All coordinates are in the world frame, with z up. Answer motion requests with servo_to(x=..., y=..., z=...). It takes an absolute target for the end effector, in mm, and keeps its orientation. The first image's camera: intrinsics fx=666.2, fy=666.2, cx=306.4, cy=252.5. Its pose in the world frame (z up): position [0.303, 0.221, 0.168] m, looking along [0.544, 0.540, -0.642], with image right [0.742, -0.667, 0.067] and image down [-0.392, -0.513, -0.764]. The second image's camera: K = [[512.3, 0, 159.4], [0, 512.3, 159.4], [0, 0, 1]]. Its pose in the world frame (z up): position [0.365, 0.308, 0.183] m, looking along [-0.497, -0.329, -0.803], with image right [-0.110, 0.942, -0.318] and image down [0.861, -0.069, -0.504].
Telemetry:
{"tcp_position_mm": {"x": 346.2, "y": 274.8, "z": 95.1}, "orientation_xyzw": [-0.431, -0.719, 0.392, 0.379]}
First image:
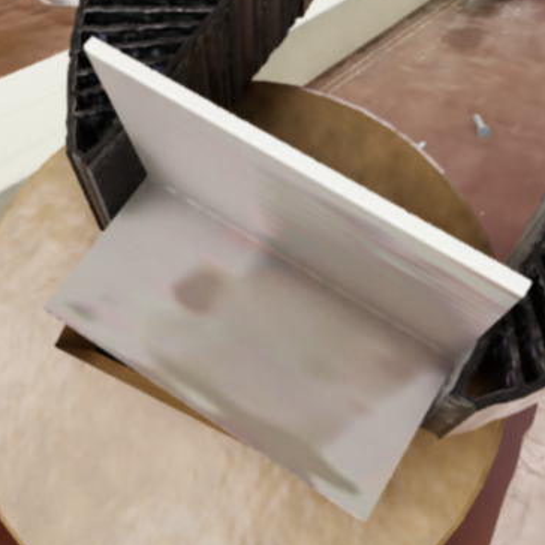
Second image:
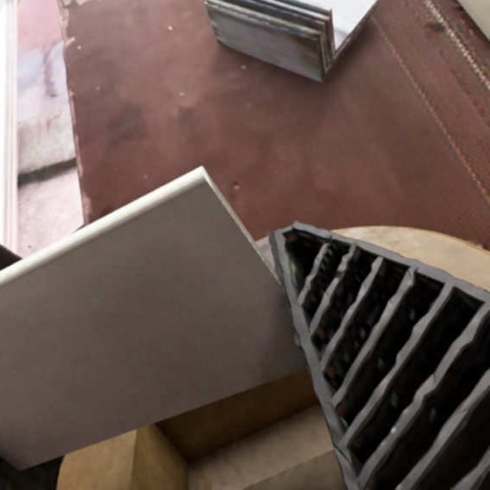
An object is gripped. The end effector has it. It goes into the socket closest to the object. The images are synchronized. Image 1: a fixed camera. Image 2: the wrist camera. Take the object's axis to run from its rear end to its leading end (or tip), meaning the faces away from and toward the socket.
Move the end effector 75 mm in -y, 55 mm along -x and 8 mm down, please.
servo_to(x=291.2, y=199.8, z=87.1)
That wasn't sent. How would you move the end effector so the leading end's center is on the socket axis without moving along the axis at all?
servo_to(x=340.8, y=280.0, z=94.3)
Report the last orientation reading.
[-0.431, -0.719, 0.392, 0.379]
